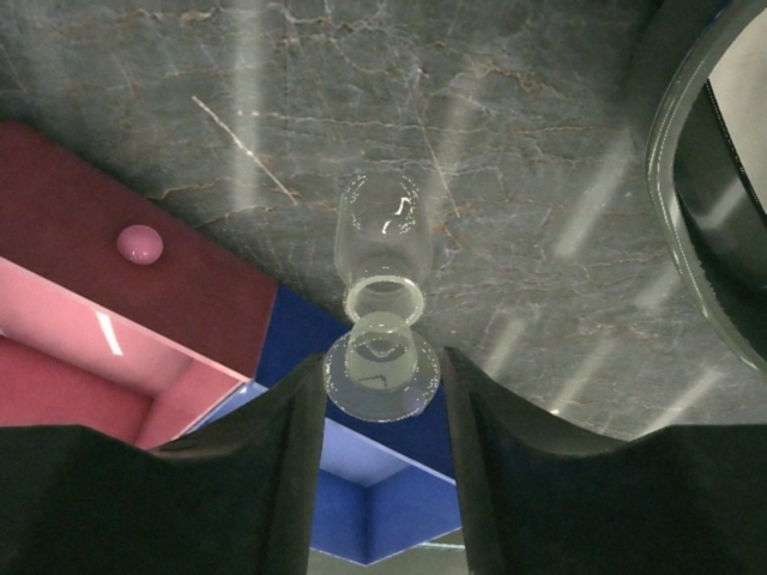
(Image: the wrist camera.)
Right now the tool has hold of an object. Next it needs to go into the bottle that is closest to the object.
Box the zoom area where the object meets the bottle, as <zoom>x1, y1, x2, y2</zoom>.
<zoom>320, 240, 520, 440</zoom>
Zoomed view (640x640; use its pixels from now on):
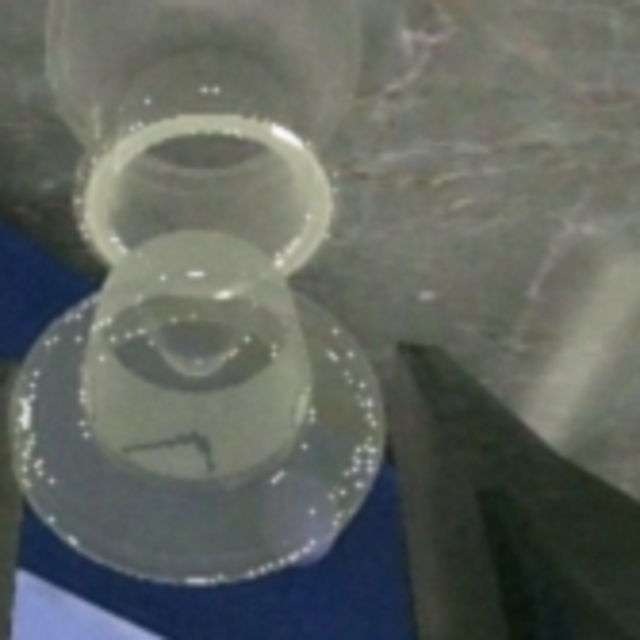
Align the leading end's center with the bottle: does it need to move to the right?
Yes
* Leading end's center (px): (195, 314)
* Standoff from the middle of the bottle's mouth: 20.8 mm
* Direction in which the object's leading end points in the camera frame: [-0.01, -0.45, 0.89]
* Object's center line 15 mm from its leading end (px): (196, 393)
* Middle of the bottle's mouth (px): (208, 210)
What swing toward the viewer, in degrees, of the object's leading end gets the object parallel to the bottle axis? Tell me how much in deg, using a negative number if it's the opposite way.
14
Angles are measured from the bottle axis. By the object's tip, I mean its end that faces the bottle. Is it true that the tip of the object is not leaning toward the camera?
Yes
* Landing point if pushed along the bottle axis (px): (193, 192)
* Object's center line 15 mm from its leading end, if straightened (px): (197, 417)
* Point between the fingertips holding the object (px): (193, 345)
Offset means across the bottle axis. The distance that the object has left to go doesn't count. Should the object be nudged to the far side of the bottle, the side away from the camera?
Yes
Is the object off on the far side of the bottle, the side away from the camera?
No
